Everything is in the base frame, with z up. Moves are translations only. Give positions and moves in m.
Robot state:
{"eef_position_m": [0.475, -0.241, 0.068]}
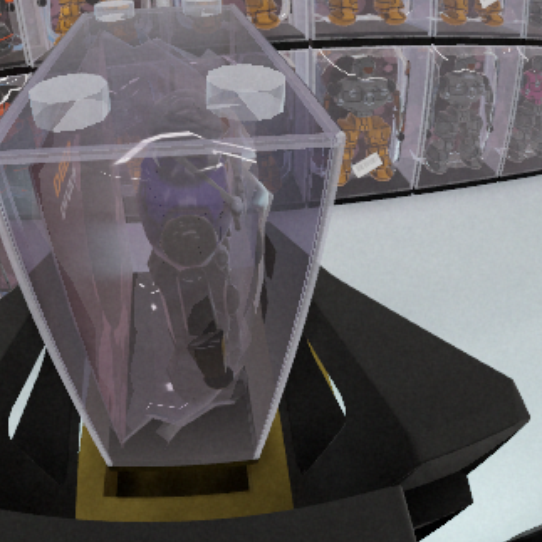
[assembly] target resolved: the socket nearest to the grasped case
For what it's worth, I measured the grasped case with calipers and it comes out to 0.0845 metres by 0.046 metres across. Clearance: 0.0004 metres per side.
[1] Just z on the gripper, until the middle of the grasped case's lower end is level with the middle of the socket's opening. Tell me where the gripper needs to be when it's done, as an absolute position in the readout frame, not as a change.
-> [0.475, -0.241, 0.061]
